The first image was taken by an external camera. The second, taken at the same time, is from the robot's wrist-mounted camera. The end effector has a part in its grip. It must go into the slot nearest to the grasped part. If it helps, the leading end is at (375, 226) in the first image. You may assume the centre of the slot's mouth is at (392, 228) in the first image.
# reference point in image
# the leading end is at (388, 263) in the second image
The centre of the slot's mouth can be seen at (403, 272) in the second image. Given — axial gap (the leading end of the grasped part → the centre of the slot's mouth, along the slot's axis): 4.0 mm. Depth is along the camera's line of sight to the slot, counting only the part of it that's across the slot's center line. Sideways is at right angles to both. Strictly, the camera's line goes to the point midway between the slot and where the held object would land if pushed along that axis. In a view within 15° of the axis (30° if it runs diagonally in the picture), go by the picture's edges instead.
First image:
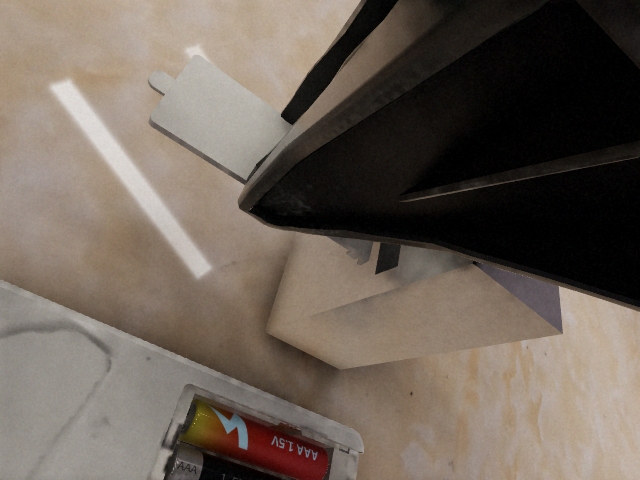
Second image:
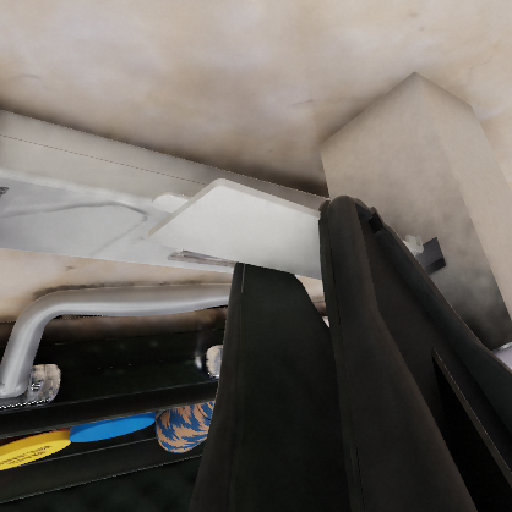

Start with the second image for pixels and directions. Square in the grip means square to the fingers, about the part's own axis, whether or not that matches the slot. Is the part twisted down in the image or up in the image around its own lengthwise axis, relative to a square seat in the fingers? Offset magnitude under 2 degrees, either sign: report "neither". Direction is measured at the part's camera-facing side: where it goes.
neither
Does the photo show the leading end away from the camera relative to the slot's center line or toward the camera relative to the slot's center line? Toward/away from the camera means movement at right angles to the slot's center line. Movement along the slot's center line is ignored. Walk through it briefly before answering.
The second image: leading end at (388, 263), slot at (403, 272)
The first image: leading end at (375, 226), slot at (392, 228)
Let g be the gap along the axis, d the offset away from the second image's camera, and s the offset downward in the second image
s ≈ -2.0 mm
In the second image it looks 4.1 mm out along the axis: 0.63 g + 0.78 d + 0.01 s = 4.1
In the first image it looks 4.1 mm out along the axis: 0.85 g - 0.14 d - 0.51 s = 4.1
Solving: g = 4.0 mm, d = 2.1 mm
=> Away
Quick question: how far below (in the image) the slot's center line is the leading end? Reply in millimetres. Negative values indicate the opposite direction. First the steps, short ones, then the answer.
Leading end at (388, 263), slot at (403, 272)
Gap along the axis ≈ 4.0 mm
Pushed straight in, it lands at (398, 264)
Its miss has a component of 7.6 px up in the image
Scale that way ≈ 3.87 px/mm
Offset = 7.6 / 3.87 = 2.0 mm
=> -2.0
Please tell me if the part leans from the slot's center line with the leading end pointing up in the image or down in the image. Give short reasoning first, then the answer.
Leading end at (388, 263)
50 mm back along its center line: (230, 217)
If it were straight, that would be at (226, 239)
The difference has a component of 23.0 px up in the image
At about 5.26 px/mm, that's 23.0 / 5.26 = 4.4 mm
Its tail end leans asin(4.4 / 50) = 5° that way, so its leading end points down in the image
=> Down
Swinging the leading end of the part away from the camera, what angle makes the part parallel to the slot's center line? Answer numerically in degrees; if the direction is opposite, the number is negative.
1
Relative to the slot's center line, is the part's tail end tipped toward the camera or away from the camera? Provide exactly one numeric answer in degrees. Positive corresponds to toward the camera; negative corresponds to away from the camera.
-1
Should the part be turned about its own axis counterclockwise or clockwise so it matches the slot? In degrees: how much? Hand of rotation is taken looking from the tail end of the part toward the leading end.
Counterclockwise, 2 degrees
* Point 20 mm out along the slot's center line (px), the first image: (339, 188)
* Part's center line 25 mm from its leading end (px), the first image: (300, 177)
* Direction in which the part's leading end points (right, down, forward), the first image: [0.80, 0.49, 0.35]
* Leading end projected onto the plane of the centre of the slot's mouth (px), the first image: (385, 234)
